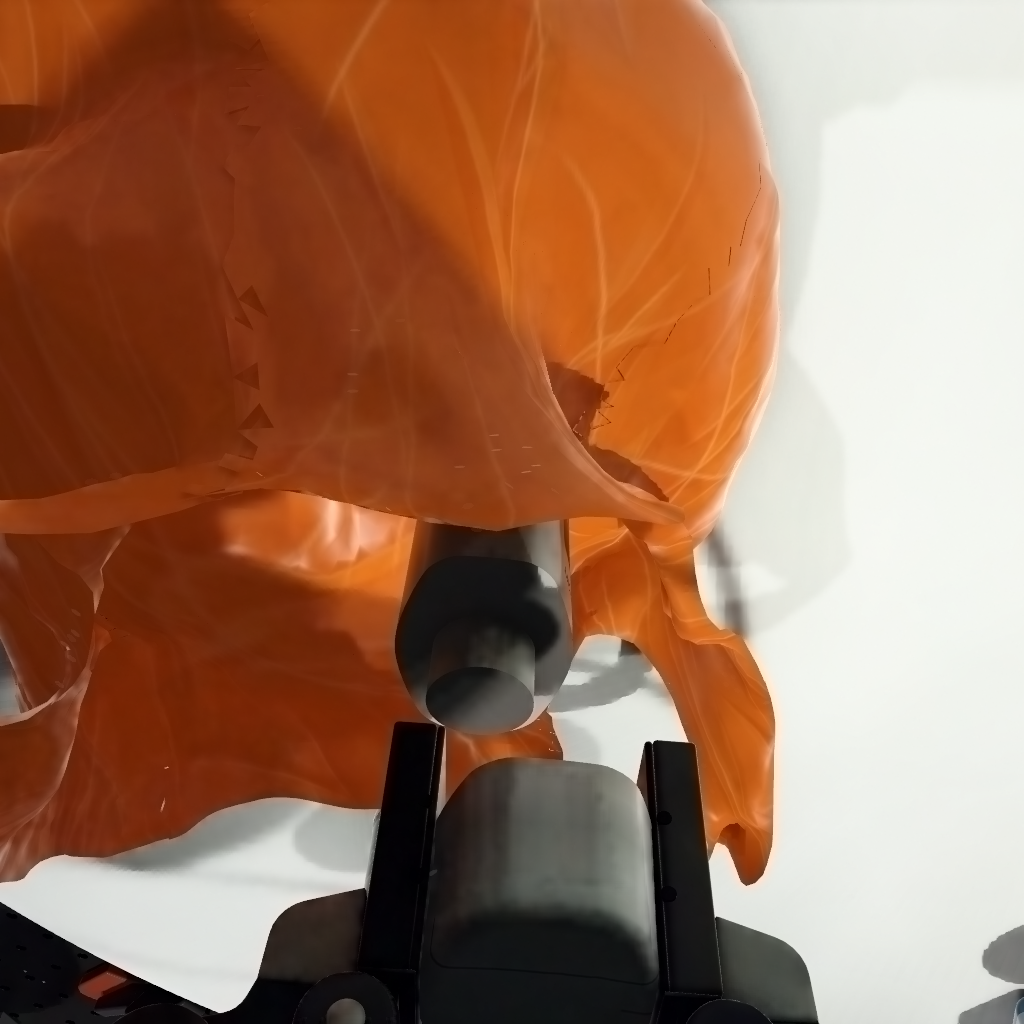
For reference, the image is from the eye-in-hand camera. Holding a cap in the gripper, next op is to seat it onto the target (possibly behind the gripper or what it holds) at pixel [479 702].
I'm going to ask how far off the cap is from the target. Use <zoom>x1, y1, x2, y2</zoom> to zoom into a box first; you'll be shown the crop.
<zoom>230, 414, 840, 1024</zoom>
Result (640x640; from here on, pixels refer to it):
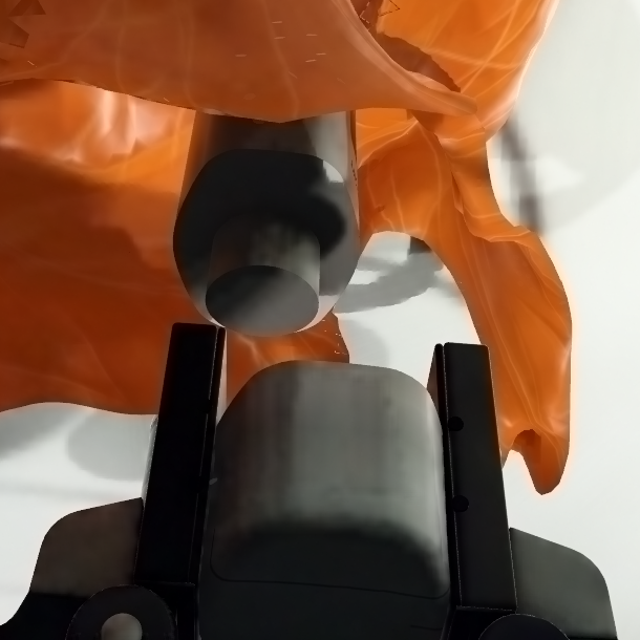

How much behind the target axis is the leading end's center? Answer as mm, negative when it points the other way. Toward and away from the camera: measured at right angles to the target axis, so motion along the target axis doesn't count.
-7.4

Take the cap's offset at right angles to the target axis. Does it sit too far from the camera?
No.

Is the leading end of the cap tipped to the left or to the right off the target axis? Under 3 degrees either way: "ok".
ok
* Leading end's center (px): (325, 463)
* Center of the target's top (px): (261, 303)
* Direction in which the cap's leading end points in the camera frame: [0.05, -0.65, 0.76]
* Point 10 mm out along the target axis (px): (258, 354)
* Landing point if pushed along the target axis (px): (328, 275)
